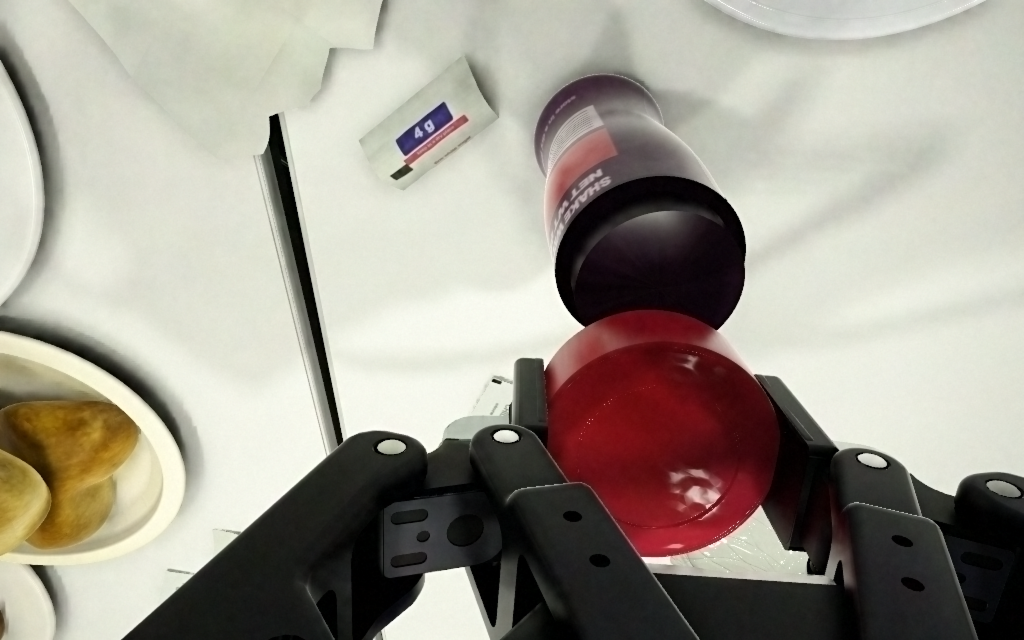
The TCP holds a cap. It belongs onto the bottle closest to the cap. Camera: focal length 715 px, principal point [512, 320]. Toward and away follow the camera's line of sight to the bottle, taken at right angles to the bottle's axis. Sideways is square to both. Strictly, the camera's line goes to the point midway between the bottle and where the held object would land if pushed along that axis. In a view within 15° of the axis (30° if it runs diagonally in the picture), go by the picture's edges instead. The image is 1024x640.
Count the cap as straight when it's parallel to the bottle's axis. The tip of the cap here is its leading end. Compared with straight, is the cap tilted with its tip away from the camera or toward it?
It's tilted with its tip away from the camera.

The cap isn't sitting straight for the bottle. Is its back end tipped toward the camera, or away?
Toward

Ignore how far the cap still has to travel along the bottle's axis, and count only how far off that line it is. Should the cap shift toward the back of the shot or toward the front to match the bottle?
Toward the front

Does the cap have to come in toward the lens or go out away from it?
in

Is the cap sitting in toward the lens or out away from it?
out

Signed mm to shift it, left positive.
-13.0 mm

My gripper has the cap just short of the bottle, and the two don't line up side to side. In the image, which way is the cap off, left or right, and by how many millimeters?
Left, 13.0 mm

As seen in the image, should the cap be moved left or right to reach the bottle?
Right
